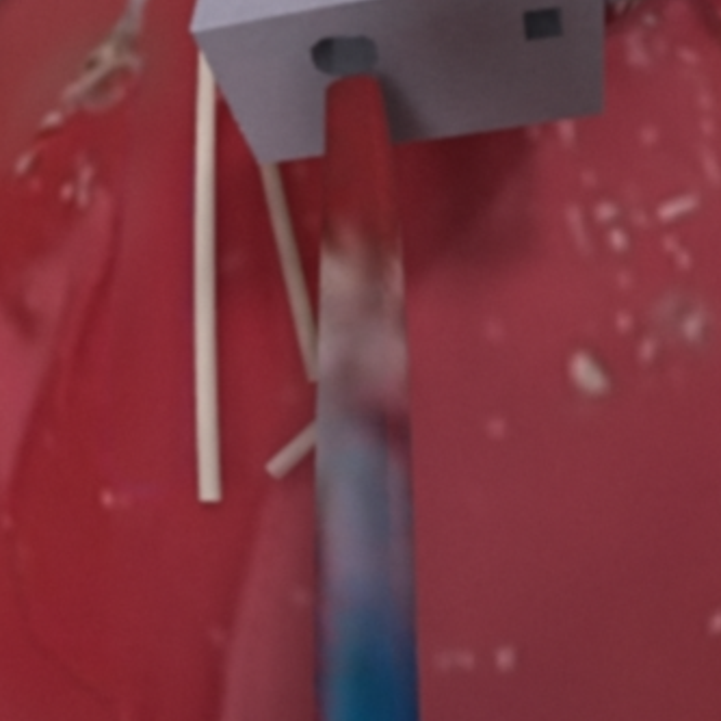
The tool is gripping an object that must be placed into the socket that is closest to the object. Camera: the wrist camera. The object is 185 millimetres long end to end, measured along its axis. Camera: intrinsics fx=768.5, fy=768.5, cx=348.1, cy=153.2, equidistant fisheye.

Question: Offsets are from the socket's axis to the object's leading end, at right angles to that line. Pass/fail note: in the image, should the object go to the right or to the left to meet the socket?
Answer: To the left
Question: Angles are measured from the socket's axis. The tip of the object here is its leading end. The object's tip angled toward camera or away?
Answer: toward
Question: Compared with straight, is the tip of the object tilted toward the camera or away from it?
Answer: The tip is tilted 5° toward the camera.
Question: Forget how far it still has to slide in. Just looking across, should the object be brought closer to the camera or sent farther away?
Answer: closer
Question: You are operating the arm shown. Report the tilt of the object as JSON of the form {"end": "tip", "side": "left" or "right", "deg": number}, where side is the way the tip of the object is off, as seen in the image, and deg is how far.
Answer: {"end": "tip", "side": "left", "deg": 3}
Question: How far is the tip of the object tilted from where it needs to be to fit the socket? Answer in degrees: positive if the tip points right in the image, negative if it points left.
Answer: -3°
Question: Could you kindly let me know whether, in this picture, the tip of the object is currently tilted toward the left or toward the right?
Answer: The tip is tilted toward the left.
